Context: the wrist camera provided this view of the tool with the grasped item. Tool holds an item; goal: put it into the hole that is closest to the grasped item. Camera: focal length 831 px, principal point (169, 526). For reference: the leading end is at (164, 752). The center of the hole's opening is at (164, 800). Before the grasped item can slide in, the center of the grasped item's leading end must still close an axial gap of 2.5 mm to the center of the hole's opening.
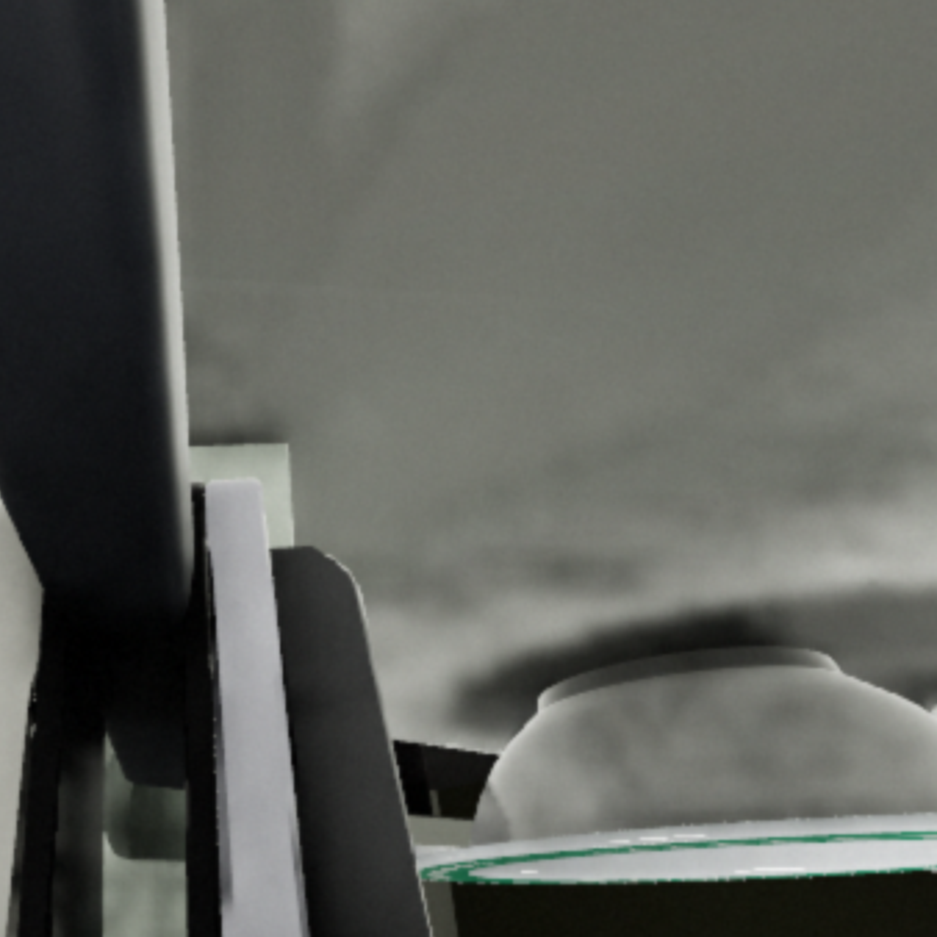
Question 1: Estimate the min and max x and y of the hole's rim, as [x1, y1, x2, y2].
[105, 743, 223, 861]
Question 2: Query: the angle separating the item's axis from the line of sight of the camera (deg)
17°
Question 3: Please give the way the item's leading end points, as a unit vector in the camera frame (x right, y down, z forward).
[0.07, 0.53, 0.85]
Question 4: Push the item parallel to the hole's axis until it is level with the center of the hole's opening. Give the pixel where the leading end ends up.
(166, 756)
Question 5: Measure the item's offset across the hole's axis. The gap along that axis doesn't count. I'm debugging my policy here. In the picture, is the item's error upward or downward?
Upward
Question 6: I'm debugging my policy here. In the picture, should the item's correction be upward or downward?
Downward
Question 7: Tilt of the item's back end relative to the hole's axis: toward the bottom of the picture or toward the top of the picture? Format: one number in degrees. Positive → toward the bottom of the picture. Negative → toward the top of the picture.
-5
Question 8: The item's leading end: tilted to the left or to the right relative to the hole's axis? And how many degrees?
left, 1°
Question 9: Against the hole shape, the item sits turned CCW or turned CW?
CW
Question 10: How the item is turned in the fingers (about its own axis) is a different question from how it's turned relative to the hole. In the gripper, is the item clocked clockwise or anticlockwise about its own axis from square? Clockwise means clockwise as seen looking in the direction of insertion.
clockwise
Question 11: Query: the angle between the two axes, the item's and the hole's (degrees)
6°
